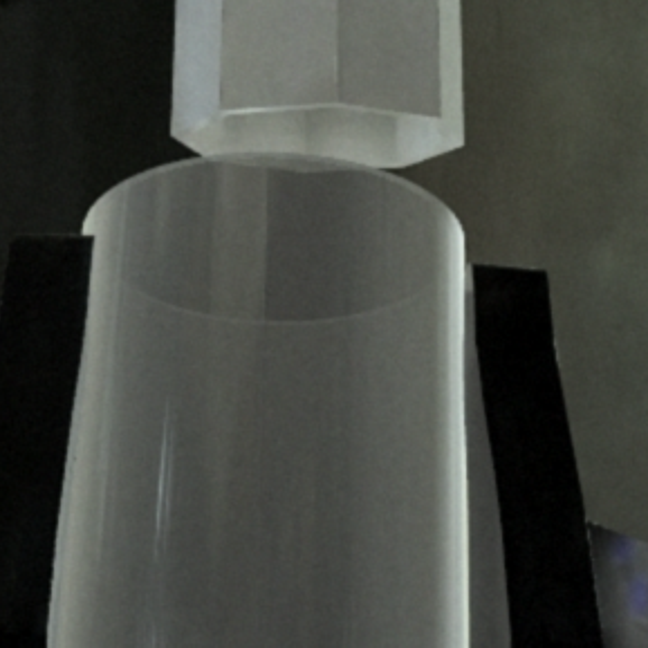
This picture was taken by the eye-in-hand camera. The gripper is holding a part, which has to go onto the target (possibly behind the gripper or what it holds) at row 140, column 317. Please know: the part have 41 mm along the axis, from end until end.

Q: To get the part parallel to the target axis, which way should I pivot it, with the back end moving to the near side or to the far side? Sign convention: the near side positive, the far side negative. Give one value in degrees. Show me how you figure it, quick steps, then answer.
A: If it were straight, the part would be seen about 80° from end-on
It's seen about 64° from end-on
Its back end leans 80 - 64 = 16° to the near side, so its leading end points to the far side
Answer: -16
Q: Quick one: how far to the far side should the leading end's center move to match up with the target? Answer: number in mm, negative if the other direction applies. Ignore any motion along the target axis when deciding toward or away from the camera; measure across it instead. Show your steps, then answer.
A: Leading end at [273, 247], target at [317, 140]
Gap along the axis ≈ 12.7 mm
Pushed straight on, it lands at [275, 116]
Its miss has a component of 23.3 px to the near side
Scale that way ≈ 2.46 px/mm
Offset = 23.3 / 2.46 = 9.5 mm
Answer: 9.5
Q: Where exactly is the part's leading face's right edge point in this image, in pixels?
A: [463, 251]
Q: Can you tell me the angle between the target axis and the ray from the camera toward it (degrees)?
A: 76°
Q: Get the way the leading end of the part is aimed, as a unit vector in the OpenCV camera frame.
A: [0.02, -0.81, 0.58]
